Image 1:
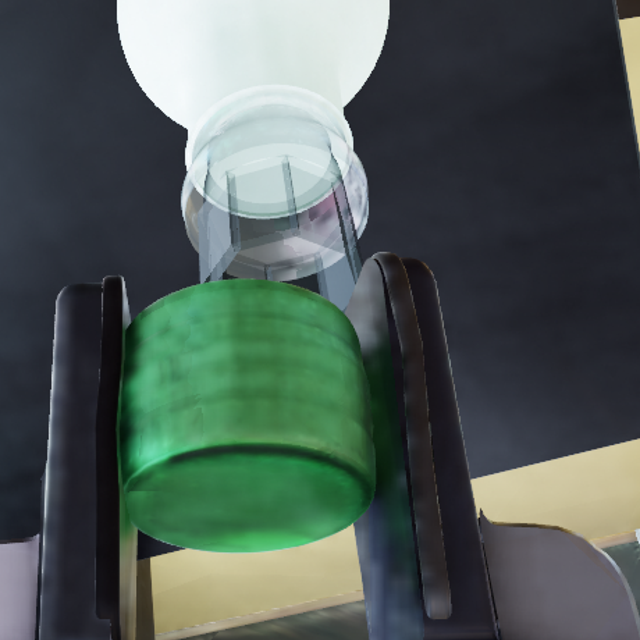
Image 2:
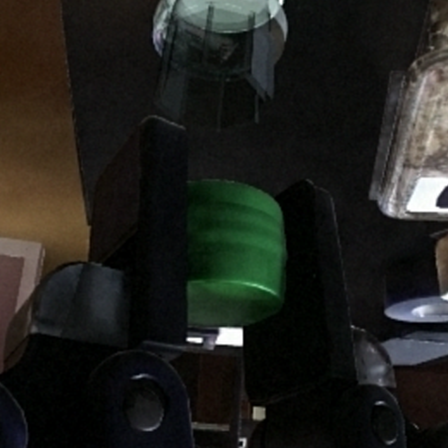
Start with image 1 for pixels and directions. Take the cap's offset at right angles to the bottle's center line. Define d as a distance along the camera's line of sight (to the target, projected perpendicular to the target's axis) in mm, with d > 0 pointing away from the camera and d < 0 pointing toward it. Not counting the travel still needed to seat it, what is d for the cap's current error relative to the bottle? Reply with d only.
-9.5
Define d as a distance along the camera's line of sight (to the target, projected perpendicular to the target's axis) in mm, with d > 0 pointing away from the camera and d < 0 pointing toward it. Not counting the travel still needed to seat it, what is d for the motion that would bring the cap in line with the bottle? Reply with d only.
9.5
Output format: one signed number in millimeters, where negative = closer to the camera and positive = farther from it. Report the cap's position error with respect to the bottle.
-9.5
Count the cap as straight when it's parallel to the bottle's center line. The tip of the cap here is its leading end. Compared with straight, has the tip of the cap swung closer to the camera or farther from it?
closer
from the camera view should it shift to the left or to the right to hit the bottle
to the right
